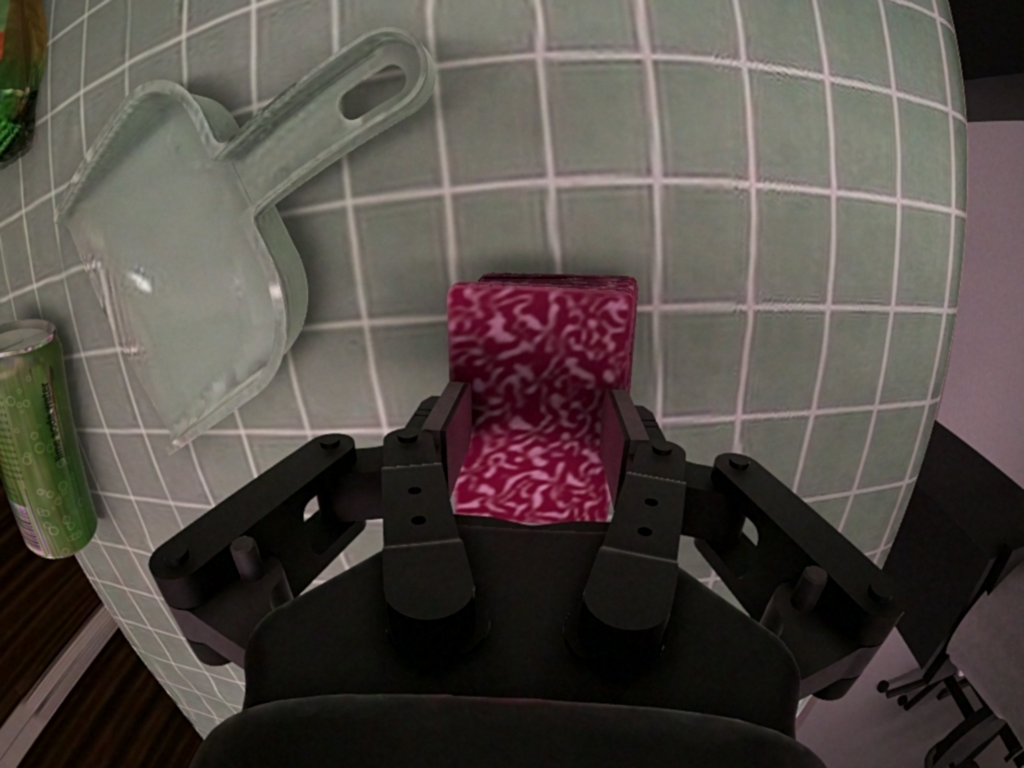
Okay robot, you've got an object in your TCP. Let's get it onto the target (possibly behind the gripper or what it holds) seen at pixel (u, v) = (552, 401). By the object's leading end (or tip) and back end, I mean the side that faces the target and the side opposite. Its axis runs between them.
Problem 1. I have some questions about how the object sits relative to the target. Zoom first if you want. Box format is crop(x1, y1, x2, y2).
crop(260, 120, 740, 600)
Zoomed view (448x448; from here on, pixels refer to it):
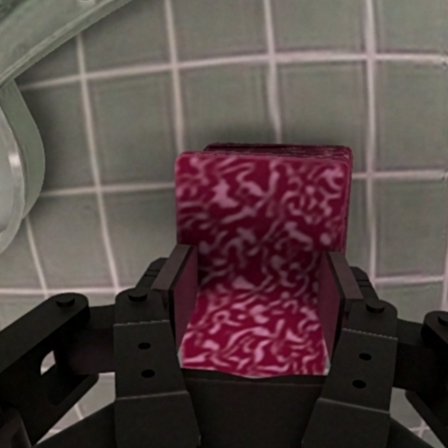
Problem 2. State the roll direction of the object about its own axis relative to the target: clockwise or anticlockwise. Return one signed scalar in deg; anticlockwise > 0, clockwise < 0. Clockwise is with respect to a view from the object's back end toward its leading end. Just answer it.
-1.2
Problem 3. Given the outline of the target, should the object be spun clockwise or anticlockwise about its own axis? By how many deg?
1.2 degrees anticlockwise
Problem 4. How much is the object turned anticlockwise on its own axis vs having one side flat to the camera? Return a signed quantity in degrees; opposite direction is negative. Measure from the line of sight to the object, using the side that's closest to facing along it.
-0.6
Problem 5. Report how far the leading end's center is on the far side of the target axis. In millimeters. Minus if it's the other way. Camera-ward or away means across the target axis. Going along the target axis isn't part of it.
-3
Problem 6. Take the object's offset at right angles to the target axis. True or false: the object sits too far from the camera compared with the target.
False
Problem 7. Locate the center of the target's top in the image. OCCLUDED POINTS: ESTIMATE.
(272, 262)
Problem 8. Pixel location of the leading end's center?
(258, 276)
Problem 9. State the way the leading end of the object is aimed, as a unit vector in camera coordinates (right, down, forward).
[0.06, -0.39, 0.92]
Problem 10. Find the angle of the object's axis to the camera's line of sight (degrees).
26.5
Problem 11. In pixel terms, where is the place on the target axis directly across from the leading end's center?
(274, 284)
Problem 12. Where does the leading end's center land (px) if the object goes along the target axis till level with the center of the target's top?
(258, 255)
